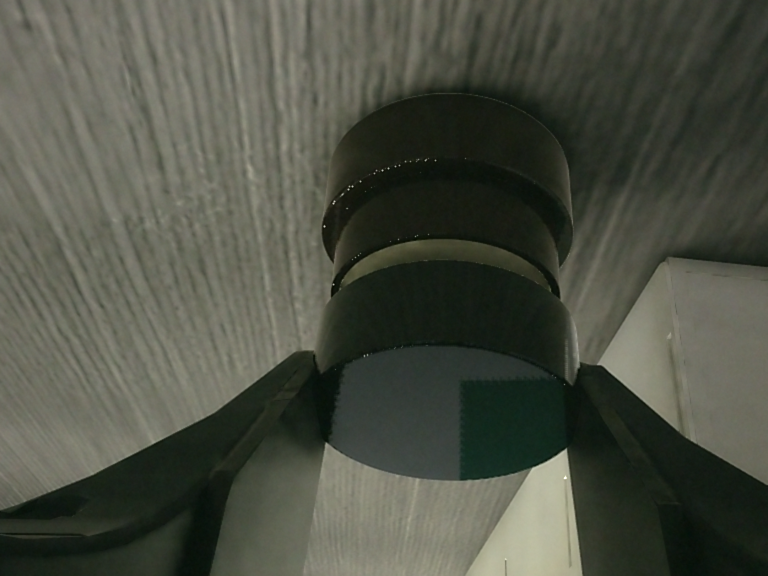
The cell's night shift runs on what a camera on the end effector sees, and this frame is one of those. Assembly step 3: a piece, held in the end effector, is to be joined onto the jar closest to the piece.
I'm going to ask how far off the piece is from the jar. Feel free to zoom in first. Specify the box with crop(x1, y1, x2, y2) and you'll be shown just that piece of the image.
crop(260, 140, 660, 540)
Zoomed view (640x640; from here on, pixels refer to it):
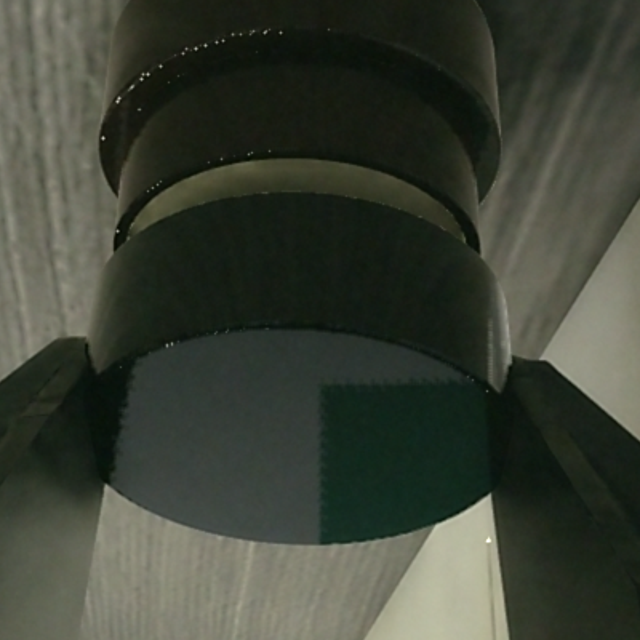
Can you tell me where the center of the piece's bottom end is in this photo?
[296, 323]
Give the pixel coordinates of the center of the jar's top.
[295, 262]
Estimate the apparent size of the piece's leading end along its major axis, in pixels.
415
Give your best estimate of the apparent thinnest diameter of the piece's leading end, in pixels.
236
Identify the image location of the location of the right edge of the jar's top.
[482, 267]
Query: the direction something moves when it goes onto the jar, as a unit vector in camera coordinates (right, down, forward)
[0.06, -0.83, 0.56]
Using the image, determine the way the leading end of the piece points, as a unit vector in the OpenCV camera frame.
[0.07, -0.78, 0.62]
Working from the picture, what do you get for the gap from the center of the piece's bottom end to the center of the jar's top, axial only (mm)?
5.3
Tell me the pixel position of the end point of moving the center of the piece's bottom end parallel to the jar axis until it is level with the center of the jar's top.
[297, 282]
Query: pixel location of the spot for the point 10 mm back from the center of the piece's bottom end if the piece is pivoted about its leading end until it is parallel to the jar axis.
[294, 405]
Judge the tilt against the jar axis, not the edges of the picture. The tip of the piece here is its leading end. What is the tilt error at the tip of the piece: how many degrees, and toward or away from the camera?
4° away from the camera
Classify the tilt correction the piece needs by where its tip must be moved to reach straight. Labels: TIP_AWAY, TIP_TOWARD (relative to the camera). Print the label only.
TIP_TOWARD
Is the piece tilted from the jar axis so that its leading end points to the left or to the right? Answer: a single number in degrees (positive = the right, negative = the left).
0
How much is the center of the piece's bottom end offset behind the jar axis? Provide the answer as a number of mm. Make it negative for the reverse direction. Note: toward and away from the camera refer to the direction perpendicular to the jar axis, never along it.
4.1
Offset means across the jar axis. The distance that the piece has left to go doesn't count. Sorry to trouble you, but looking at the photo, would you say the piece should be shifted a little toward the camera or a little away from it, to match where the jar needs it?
toward
